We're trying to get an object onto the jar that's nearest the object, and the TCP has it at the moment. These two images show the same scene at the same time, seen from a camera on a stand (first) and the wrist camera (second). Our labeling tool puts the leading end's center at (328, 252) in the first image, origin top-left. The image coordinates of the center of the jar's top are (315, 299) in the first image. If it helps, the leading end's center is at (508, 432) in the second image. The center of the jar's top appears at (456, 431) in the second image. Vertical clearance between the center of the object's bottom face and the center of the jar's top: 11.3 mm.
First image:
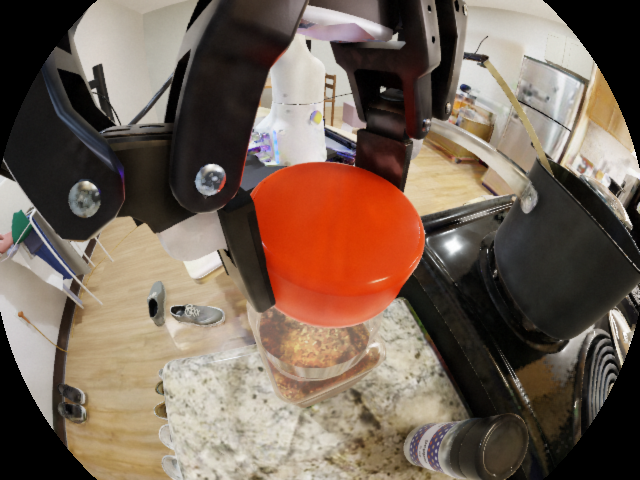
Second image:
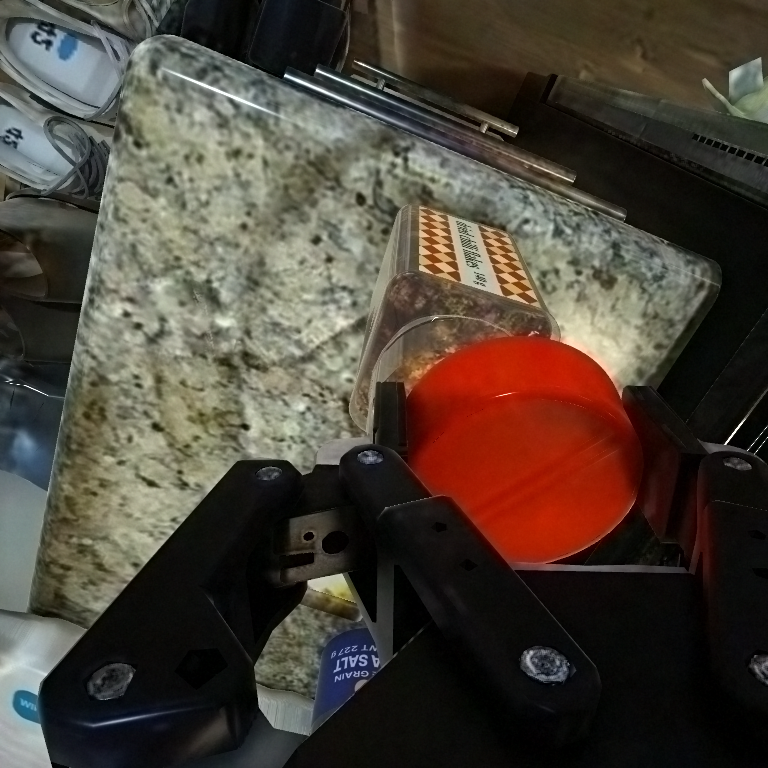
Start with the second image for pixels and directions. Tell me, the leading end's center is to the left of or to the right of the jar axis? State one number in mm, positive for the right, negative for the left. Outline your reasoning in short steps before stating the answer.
Leading end at (508, 432), jar at (456, 431)
Gap along the axis ≈ 11.3 mm
Pushed straight on, it lands at (503, 410)
Its miss has a component of 49.0 px to the right
Scale that way ≈ 3.65 px/mm
Offset = 49.0 / 3.65 = 13.4 mm
Answer: 13.4
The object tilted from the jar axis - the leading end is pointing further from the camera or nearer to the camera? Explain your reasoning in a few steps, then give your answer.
Leading end at (508, 432)
20 mm back along its center line: (521, 483)
If it were straight, that would be at (519, 477)
The difference has a component of 6.8 px further from the camera
At about 3.5 px/mm, that's 6.8 / 3.5 = 1.9 mm
Its back end leans asin(1.9 / 20) = 5° that way, so its leading end points nearer to the camera
Answer: Nearer
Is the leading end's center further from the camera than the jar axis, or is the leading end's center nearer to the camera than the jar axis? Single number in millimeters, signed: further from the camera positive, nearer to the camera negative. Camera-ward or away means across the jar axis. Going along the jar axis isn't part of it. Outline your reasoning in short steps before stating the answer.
The second image: leading end at (508, 432), jar at (456, 431)
The first image: leading end at (328, 252), jar at (315, 299)
Let g be the gap along the axis, d the offset away from the second image's camera, and s the offset to the right in the second image
s ≈ 13.4 mm
In the second image it looks 1.6 mm out along the axis: 0.53 g + 0.85 d - 0.06 s = 1.6
In the first image it looks 17.1 mm out along the axis: 0.48 g - 0.51 d + 0.71 s = 17.1
Solving: g = 11.3 mm, d = -4.2 mm
Answer: -4.2
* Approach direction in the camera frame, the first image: [-0.03, 0.70, 0.72]
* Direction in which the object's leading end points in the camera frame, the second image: [0.01, -0.54, 0.84]
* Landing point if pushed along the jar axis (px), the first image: (327, 270)
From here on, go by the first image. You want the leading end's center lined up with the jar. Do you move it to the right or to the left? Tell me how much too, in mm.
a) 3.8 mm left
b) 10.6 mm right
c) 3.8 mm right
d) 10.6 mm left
a
